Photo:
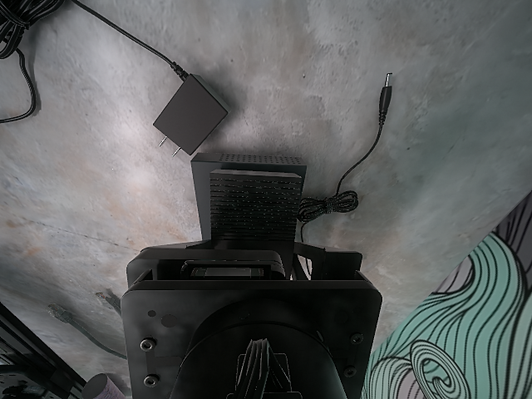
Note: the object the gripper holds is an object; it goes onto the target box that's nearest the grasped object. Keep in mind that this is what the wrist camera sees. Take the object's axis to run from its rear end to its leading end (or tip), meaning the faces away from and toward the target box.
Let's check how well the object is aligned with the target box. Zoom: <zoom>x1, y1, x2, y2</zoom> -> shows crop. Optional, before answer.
<zoom>110, 60, 400, 350</zoom>
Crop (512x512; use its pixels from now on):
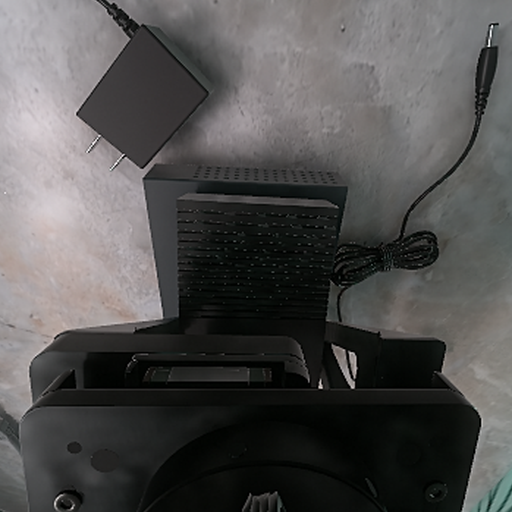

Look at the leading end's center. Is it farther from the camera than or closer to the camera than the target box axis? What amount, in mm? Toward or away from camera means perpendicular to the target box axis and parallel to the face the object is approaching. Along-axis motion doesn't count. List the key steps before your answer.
Leading end at [251, 326], target box at [245, 306]
Gap along the axis ≈ 22.5 mm
Pushed straight on, it lands at [252, 299]
Its miss has a component of 7.6 px closer to the camera
Scale that way ≈ 1.26 px/mm
Offset = 7.6 / 1.26 = 6.0 mm
So: 6.0 mm closer

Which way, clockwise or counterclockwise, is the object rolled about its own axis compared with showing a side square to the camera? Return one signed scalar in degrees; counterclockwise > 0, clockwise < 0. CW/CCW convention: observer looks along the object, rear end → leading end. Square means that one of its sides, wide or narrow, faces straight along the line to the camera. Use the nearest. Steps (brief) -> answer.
Across its leading end, its midline runs from [189, 325] to [312, 327]
Square to the camera, that would run from [189, 328] to [312, 324]
So it's rolled about 3° clockwise
So: -3

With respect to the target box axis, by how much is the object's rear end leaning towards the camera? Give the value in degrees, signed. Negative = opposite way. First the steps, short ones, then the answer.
If it were straight, the object would be seen about 45° from end-on
It's seen about 29° from end-on
Its rear end leans 45 - 29 = 16° closer to the camera, so its leading end points farther from the camera
So: 16

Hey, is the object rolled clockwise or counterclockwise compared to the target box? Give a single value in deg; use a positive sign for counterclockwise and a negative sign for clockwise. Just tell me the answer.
-1

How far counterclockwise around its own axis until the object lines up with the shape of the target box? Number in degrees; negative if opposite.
1

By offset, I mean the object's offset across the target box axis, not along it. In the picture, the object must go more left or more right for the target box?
More left
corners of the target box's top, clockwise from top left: [141, 178], [349, 187], [310, 387], [173, 388]
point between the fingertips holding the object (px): [251, 328]
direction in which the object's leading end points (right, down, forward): [-0.08, -0.26, 0.96]
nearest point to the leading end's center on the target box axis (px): [244, 334]
